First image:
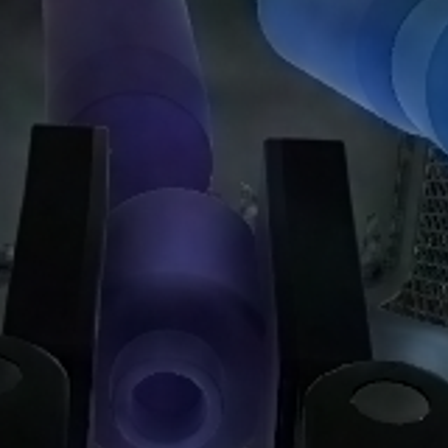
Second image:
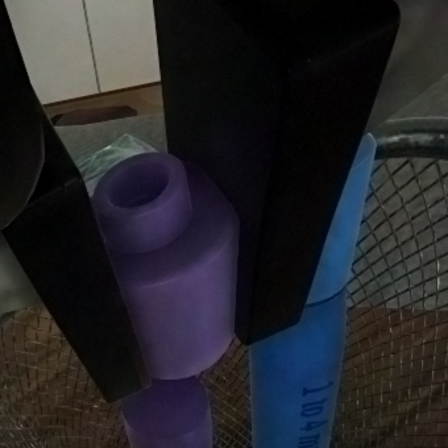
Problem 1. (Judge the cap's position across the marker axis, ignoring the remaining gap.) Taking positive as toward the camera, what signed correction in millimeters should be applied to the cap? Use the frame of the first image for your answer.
+1.9 mm
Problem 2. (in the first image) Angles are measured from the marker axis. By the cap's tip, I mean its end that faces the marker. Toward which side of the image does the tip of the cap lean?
Right
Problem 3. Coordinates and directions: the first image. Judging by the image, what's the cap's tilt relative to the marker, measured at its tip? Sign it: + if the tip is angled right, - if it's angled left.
6°
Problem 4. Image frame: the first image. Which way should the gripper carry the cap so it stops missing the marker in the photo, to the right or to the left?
It should carry it to the left.
